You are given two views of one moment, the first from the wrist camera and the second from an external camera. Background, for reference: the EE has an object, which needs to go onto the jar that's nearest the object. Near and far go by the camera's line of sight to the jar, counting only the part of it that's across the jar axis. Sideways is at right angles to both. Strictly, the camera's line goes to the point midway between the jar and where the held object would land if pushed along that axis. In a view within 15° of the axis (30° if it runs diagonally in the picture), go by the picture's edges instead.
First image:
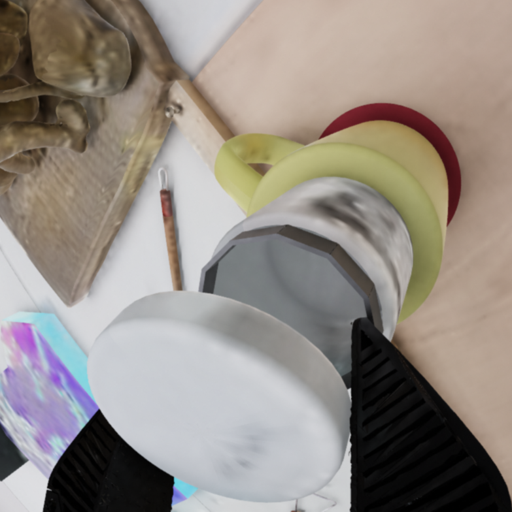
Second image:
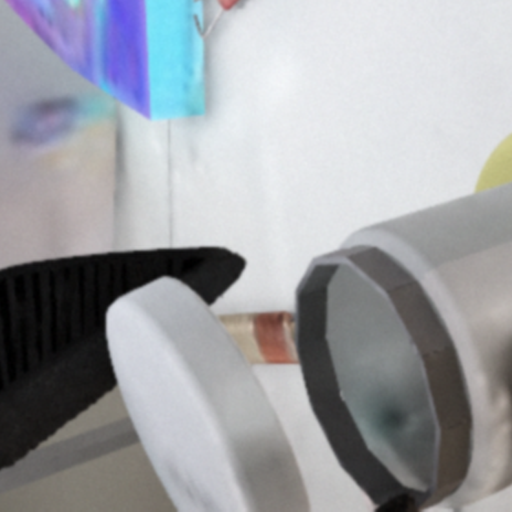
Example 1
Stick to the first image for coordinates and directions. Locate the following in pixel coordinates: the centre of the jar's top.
(279, 327)
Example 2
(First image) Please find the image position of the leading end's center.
(220, 398)
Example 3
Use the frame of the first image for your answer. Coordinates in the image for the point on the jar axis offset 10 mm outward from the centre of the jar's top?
(263, 347)
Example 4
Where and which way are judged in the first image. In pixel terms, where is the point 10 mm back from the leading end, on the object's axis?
(202, 430)
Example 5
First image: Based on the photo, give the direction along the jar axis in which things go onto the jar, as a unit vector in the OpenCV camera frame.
[0.48, -0.26, 0.84]
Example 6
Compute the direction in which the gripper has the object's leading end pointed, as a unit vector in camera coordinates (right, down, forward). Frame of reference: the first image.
[0.35, -0.36, 0.86]
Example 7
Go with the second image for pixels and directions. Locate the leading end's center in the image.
(227, 419)
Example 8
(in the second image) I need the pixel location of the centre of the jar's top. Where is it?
(361, 384)
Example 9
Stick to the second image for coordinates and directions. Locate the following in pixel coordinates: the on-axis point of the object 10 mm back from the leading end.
(181, 445)
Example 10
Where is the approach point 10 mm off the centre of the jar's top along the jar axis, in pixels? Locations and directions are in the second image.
(317, 401)
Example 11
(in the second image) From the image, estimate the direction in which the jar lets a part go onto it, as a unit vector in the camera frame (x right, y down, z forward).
[0.84, -0.23, 0.50]
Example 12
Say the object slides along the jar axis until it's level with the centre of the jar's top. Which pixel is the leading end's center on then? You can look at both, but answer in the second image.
(346, 374)
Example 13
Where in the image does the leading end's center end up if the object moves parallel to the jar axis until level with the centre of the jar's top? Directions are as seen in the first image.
(270, 338)
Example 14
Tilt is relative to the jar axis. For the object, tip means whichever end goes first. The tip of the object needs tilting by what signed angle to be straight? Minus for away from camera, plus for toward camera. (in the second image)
-5.1°
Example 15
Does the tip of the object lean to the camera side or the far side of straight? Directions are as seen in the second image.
It leans to the camera side, by 5.1°.
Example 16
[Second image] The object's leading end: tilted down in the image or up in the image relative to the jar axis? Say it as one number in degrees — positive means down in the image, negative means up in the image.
-7.8
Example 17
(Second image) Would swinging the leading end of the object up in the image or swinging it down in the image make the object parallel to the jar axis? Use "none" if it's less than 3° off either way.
down
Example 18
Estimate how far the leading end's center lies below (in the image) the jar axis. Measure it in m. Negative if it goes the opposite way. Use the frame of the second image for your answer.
-0.003
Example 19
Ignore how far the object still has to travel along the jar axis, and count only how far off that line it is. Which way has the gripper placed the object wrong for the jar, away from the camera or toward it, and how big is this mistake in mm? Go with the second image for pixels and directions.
Away from the camera, 5 mm.
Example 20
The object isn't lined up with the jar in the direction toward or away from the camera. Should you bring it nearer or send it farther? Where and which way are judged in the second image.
Nearer
